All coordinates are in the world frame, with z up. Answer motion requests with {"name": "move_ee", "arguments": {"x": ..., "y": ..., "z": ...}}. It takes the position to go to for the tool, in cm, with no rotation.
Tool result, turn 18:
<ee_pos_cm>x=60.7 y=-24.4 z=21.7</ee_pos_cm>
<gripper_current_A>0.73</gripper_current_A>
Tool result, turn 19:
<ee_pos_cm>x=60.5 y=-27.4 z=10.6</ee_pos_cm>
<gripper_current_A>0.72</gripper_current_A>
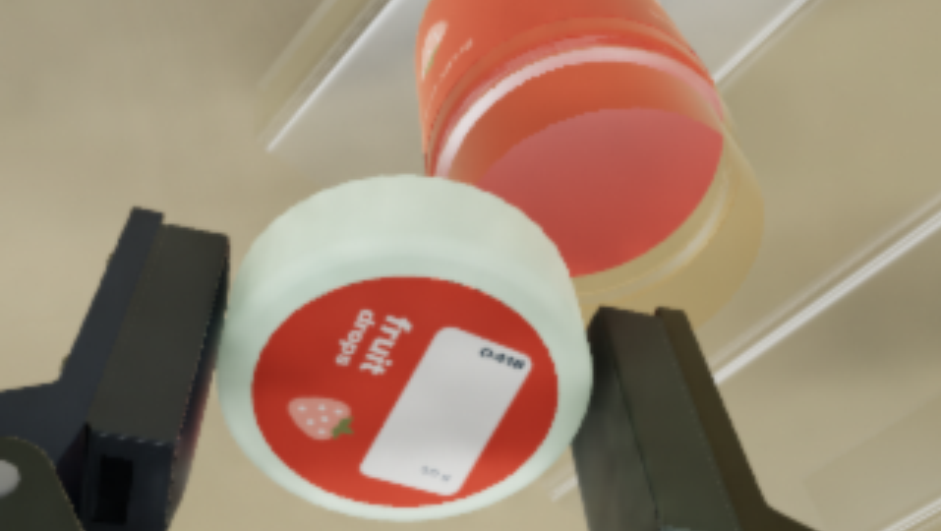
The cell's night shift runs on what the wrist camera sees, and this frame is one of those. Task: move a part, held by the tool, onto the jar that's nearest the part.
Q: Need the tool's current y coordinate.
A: -27.4 cm
